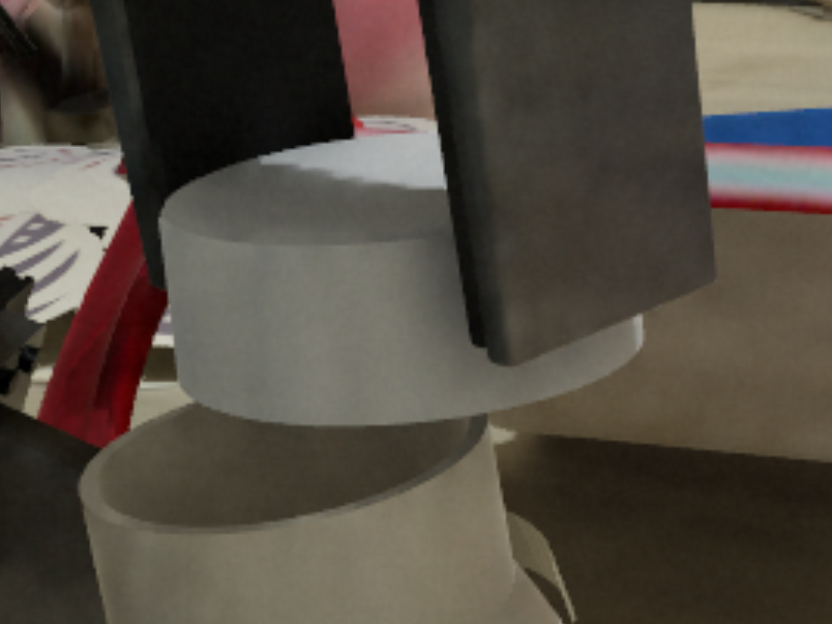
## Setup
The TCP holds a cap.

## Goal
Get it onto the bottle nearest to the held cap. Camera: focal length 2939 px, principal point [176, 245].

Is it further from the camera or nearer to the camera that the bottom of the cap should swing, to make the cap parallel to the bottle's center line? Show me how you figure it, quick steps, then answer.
If it were straight, the cap would be seen about 71° from end-on
It's seen about 74° from end-on
Its tail end leans 74 - 71 = 3° further from the camera, so its bottom points nearer to the camera
=> Further
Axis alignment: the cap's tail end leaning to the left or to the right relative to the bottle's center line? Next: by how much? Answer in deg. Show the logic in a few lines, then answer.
Bottom at [408, 351]
10 mm back along its center line: [400, 266]
If it were straight, that would be at [392, 268]
The difference has a component of 7.8 px to the right
At about 8.97 px/mm, that's 7.8 / 8.97 = 0.9 mm
Its tail end leans asin(0.9 / 10) = 5° that way, so its bottom points to the left
=> 5° right
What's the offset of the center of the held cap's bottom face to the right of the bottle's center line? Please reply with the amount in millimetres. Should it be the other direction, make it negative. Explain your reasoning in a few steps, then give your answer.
Bottom at [408, 351], bottle at [281, 446]
Gap along the axis ≈ 6.3 mm
Pushed straight on, it lands at [418, 403]
Its miss has a component of 142.9 px to the right
Scale that way ≈ 8.9 px/mm
Offset = 142.9 / 8.9 = 16.1 mm
=> 16.1
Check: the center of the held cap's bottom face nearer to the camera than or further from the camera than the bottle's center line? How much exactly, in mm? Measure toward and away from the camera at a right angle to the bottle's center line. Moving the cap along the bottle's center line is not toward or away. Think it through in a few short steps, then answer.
Bottom at [408, 351], bottle at [281, 446]
Gap along the axis ≈ 6.3 mm
Pushed straight on, it lands at [418, 403]
Its miss has a component of 15.6 px further from the camera
Scale that way ≈ 3.04 px/mm
Offset = 15.6 / 3.04 = 5.1 mm
=> 5.1 mm further
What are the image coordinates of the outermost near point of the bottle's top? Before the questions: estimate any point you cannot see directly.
[291, 523]
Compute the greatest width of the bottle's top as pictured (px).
416
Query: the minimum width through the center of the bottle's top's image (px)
144
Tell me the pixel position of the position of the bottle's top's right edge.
[488, 406]
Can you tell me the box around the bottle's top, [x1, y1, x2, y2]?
[79, 369, 486, 532]
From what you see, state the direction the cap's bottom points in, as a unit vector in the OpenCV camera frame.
[0.11, 0.96, 0.24]
